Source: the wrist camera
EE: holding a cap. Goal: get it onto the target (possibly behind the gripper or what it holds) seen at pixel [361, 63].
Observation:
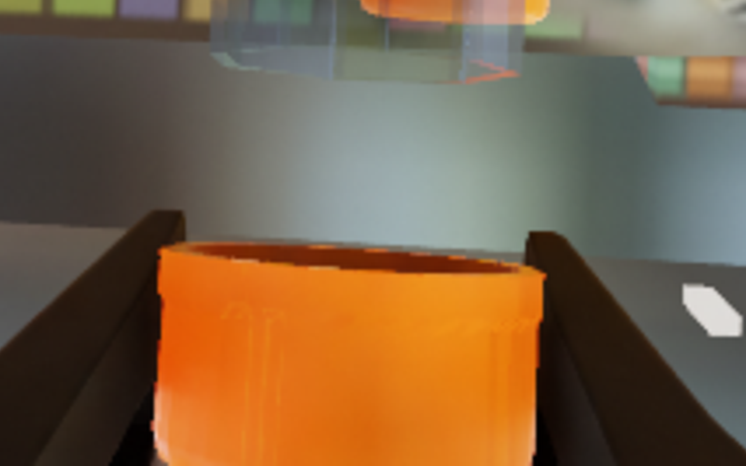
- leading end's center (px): (352, 258)
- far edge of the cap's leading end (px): (352, 248)
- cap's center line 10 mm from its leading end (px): (345, 386)
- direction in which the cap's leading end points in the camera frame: [0.06, -0.98, 0.21]
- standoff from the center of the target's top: 16.0 mm
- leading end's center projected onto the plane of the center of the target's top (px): (361, 63)
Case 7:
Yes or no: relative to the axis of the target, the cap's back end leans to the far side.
no
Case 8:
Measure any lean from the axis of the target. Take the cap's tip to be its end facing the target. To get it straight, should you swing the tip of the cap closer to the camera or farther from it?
closer
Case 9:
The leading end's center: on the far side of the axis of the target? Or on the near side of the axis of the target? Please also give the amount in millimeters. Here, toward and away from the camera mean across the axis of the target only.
Hard to tell from this view: probably between 6.0 mm to the near side and 6.0 mm to the far side. A closer look or another angle would help.
